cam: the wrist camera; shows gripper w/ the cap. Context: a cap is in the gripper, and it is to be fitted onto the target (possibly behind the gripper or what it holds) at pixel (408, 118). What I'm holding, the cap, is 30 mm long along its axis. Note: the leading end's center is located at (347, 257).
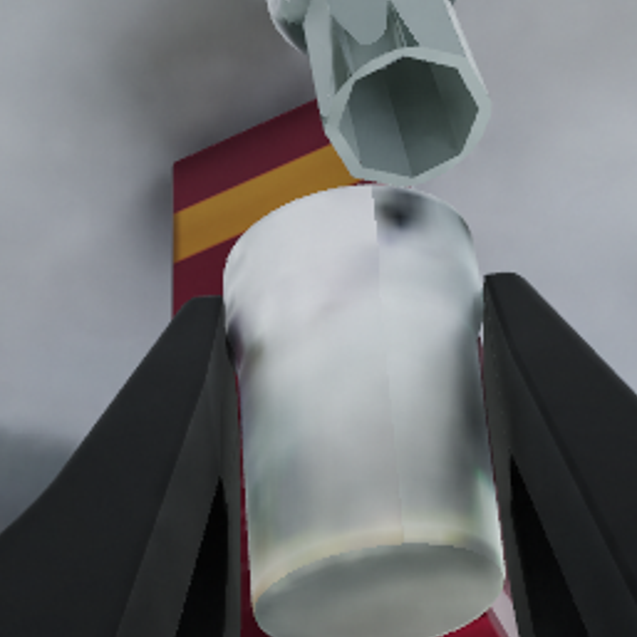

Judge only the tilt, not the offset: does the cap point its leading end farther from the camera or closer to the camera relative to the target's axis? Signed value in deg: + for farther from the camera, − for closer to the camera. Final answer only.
-16
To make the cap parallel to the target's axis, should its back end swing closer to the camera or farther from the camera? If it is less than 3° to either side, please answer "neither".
closer
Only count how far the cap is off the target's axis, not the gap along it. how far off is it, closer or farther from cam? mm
closer, 2 mm
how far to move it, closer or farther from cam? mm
farther, 2 mm
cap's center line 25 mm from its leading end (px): (372, 540)
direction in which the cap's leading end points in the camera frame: [-0.07, -0.68, 0.73]
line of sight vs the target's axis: 33°
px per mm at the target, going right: 9.8
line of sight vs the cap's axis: 54°
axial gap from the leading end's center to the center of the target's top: 22 mm
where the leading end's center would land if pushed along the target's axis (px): (322, 122)
